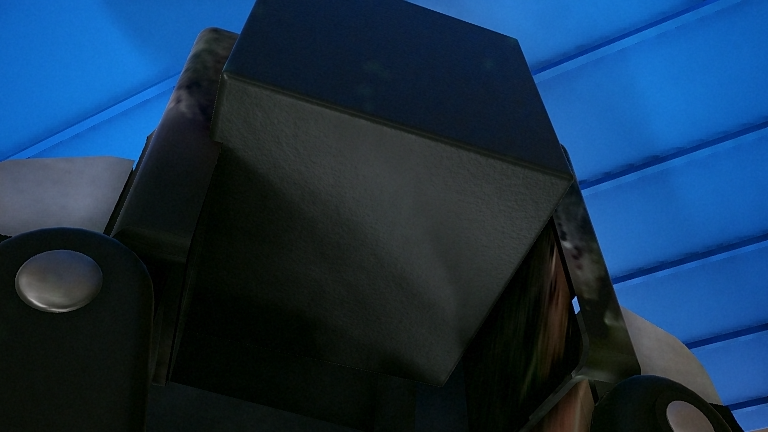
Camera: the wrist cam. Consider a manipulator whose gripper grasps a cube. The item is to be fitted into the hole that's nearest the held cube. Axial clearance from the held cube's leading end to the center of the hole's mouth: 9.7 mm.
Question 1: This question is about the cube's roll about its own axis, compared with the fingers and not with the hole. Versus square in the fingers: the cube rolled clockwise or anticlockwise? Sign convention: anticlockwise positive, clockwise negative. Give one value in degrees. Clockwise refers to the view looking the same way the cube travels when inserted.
-1.2
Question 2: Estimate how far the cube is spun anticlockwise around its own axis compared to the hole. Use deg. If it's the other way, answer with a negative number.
+3.3
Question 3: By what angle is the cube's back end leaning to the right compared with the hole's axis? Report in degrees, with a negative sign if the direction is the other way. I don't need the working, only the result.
-0.3
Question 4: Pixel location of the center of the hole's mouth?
(304, 308)
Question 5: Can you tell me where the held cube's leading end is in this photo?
(323, 265)
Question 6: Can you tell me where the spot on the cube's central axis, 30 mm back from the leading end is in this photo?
(390, 89)
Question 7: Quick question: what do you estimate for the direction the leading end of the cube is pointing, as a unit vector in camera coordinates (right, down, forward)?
[-0.32, 0.75, 0.58]
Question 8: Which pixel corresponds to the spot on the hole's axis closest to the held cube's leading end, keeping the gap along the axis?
(320, 264)
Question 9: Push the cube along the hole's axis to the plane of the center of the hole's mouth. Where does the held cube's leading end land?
(306, 309)
